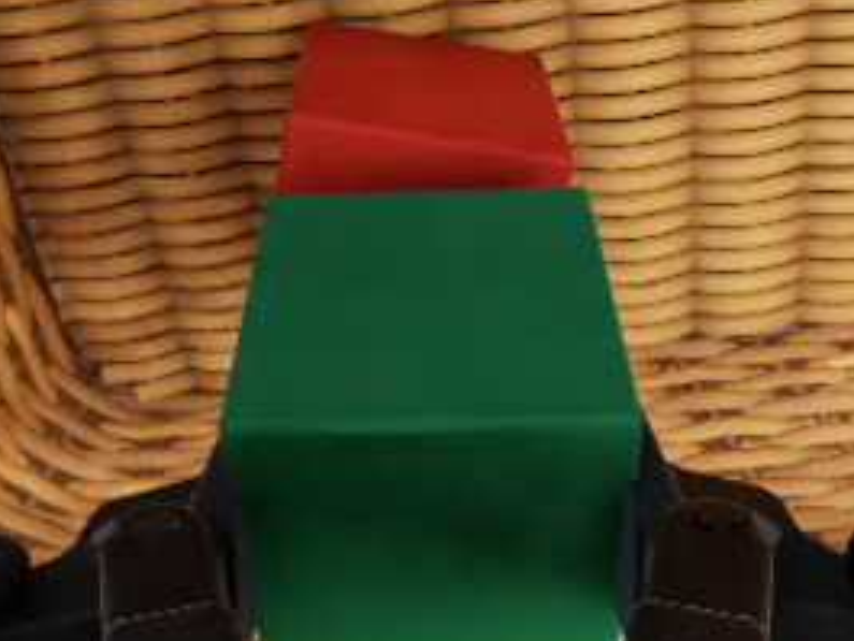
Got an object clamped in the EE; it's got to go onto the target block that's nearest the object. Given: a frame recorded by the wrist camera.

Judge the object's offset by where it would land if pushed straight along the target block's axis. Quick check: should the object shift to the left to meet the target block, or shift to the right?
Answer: It should shift to the left.

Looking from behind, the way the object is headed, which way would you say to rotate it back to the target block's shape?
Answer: Clockwise.

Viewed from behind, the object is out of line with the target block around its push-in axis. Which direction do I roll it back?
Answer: Clockwise

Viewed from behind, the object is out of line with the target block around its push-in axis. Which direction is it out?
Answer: Counterclockwise

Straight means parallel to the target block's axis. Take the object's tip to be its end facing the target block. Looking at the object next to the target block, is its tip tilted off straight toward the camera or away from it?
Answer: Its tip is tilted off toward the camera.

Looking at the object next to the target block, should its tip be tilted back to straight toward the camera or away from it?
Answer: Its tip should be tilted back away from the camera.

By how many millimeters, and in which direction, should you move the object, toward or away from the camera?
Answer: 2.4 mm toward the camera

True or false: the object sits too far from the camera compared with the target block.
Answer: True

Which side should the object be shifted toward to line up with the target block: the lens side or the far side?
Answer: the lens side
